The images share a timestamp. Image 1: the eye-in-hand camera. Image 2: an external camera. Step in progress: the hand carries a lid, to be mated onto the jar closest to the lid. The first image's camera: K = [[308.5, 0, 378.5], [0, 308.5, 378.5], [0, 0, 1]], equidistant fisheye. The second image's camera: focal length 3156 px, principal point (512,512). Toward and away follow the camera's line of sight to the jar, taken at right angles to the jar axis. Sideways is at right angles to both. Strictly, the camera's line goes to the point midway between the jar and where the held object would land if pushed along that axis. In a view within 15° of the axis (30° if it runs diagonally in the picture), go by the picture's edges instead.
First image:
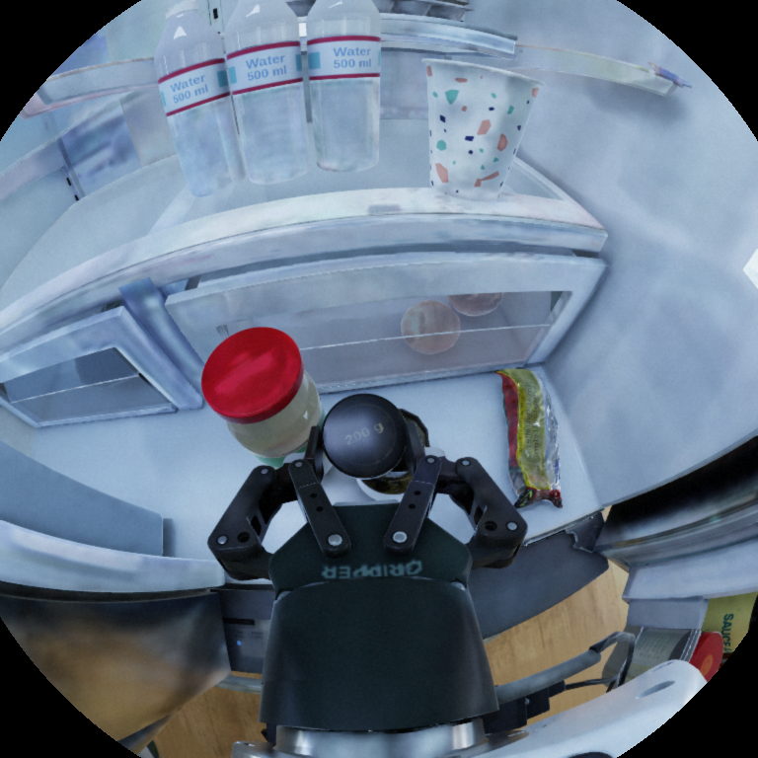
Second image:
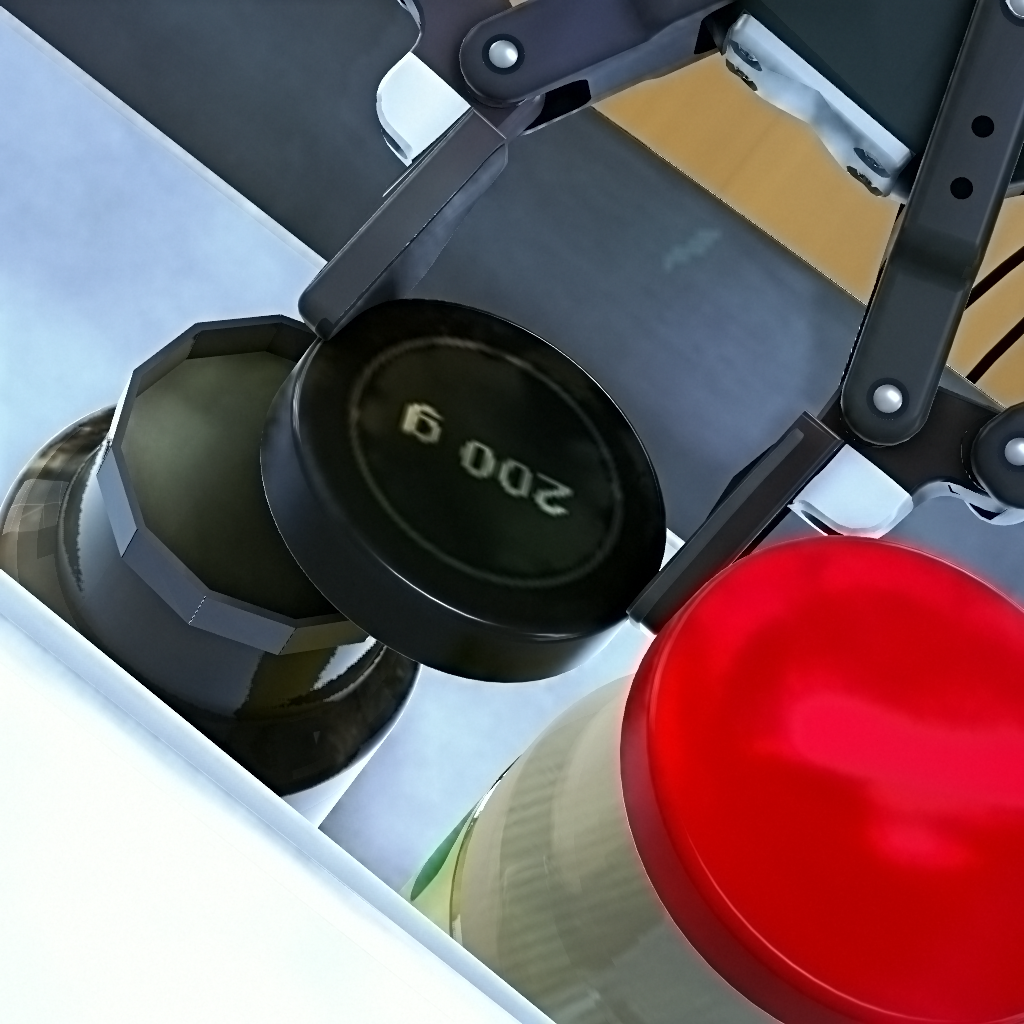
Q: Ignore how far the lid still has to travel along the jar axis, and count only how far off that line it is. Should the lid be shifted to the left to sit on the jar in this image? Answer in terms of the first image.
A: No
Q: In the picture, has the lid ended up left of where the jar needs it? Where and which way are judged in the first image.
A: Yes
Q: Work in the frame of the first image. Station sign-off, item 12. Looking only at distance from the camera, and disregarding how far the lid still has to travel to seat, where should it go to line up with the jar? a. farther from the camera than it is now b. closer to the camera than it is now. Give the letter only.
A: a
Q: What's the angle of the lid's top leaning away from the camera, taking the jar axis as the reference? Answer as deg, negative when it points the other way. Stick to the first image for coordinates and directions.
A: -10
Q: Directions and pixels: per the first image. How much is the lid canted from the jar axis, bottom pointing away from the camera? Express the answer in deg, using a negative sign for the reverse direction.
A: 10
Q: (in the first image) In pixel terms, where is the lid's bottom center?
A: (364,437)
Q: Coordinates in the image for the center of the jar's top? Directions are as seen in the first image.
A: (395,439)
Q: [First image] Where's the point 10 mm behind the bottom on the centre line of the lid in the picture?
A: (364,434)
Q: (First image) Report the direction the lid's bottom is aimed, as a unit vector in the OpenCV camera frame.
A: [-0.02, 0.37, 0.93]
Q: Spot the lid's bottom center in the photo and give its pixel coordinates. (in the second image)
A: (450,508)
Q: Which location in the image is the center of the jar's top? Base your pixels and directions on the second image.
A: (288,467)
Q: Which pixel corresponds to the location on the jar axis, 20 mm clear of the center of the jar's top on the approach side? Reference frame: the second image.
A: (330,397)
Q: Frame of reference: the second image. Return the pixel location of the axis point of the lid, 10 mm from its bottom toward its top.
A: (481,467)
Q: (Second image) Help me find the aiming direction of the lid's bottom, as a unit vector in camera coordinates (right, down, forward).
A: [-0.45, 0.56, 0.69]
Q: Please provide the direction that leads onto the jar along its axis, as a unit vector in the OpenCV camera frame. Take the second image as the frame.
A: [-0.35, 0.48, 0.81]
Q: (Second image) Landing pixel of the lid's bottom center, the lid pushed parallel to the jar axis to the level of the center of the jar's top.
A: (415,557)
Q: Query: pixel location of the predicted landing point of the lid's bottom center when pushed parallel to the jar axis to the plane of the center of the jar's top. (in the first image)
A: (365,444)
